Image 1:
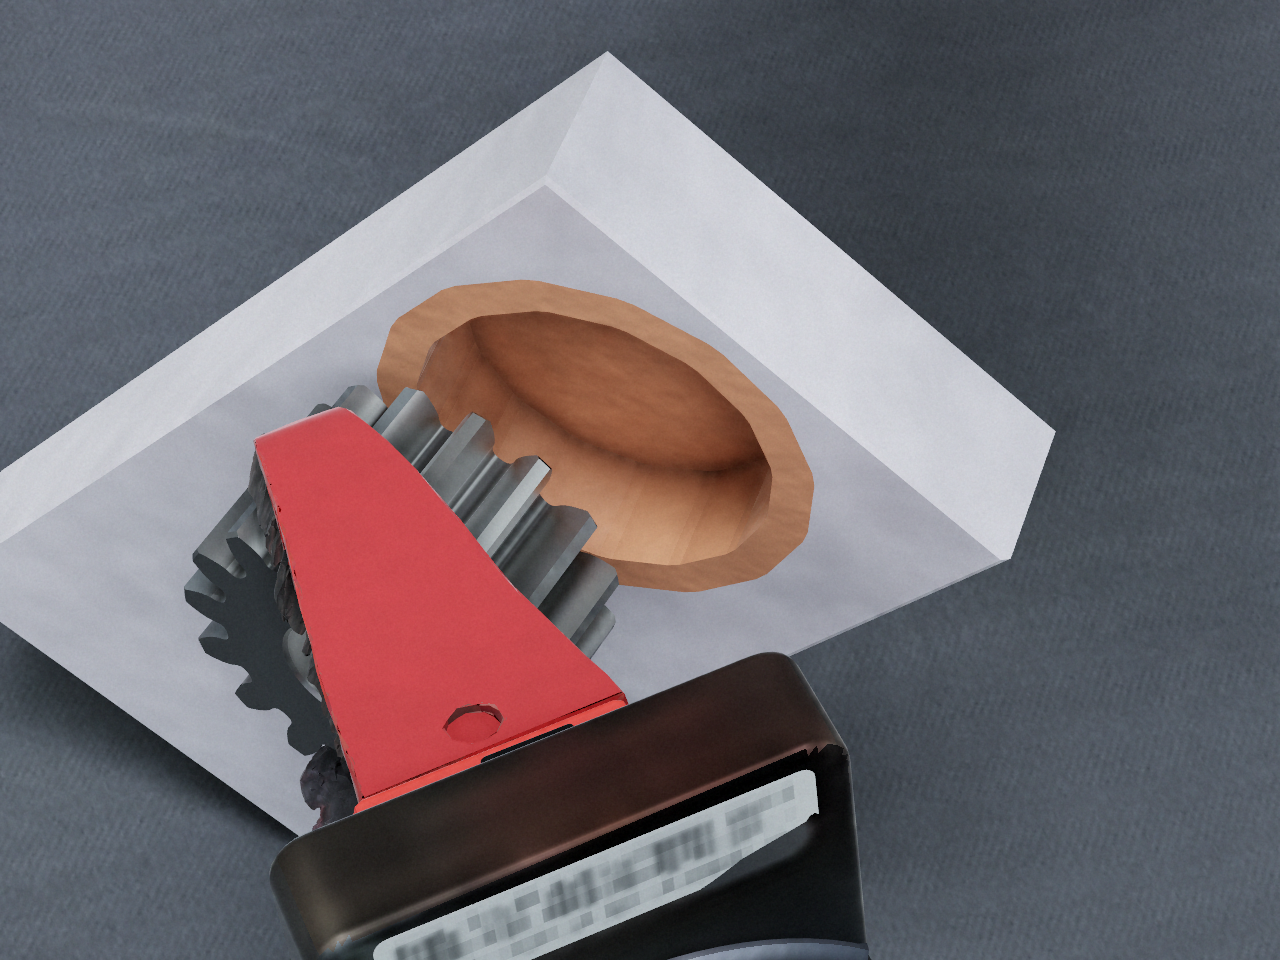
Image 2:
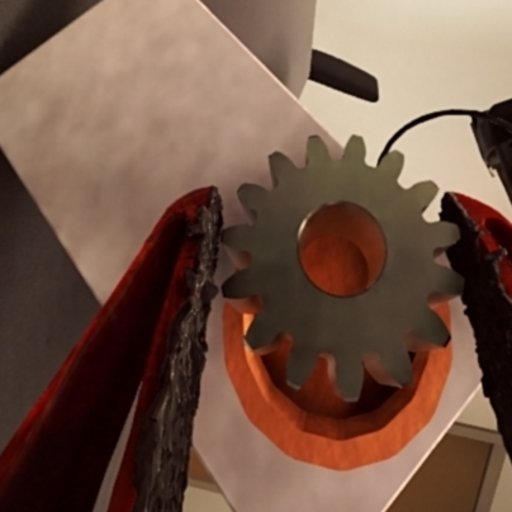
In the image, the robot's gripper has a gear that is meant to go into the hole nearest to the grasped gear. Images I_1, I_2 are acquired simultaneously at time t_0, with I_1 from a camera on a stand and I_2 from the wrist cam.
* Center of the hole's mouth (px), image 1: (593, 442)
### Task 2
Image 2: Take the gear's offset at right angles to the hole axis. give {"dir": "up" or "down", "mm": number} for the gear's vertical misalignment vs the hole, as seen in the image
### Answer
{"dir": "up", "mm": 11}
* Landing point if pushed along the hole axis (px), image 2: (333, 270)
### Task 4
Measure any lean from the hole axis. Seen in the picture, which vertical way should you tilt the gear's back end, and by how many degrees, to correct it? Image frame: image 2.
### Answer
Down, 10°
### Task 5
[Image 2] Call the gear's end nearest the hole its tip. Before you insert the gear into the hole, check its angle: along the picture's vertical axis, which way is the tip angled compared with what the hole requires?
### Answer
Down
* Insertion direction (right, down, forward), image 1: [0.33, -0.75, 0.58]
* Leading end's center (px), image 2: (333, 271)
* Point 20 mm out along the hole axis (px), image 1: (533, 573)
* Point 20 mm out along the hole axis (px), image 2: (335, 334)
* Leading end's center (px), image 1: (461, 522)
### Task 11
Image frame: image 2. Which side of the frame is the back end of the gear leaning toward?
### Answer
Right
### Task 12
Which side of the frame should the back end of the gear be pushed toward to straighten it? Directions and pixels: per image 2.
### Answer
Left
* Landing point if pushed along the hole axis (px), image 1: (506, 427)
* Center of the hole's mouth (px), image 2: (335, 322)
